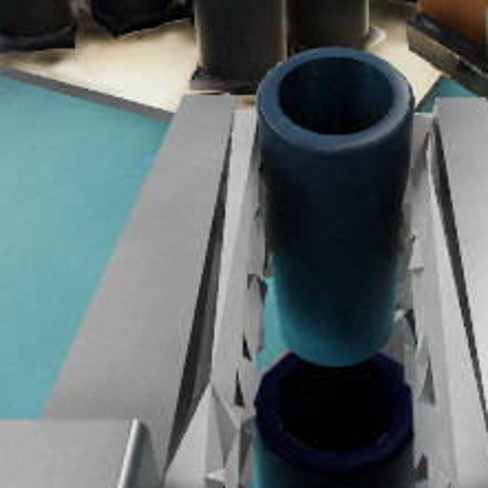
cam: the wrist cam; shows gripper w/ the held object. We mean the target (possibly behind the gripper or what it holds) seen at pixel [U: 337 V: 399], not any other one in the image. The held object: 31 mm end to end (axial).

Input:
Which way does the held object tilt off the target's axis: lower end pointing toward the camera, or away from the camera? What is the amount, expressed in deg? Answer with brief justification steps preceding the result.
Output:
If it were straight, the held object would be seen about 45° from end-on
It's seen about 34° from end-on
Its upper end leans 45 - 34 = 11° toward the camera, so its lower end points away from the camera
Final answer: 11 degrees away

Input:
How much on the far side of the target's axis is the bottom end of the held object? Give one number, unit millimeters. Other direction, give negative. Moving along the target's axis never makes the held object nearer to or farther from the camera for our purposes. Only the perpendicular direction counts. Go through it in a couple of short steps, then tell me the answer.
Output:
Lower end at (335, 318), target at (337, 399)
Gap along the axis ≈ 8.5 mm
Pushed straight in, it lands at (335, 371)
Its miss has a component of 28.1 px away from the camera
Scale that way ≈ 6.89 px/mm
Offset = 28.1 / 6.89 = 4.1 mm
Final answer: 4.1

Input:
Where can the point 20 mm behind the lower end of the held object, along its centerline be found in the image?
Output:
(335, 190)

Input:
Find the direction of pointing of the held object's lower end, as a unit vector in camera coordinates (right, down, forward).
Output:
[-0.03, 0.61, 0.79]

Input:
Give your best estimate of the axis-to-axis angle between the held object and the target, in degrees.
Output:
11
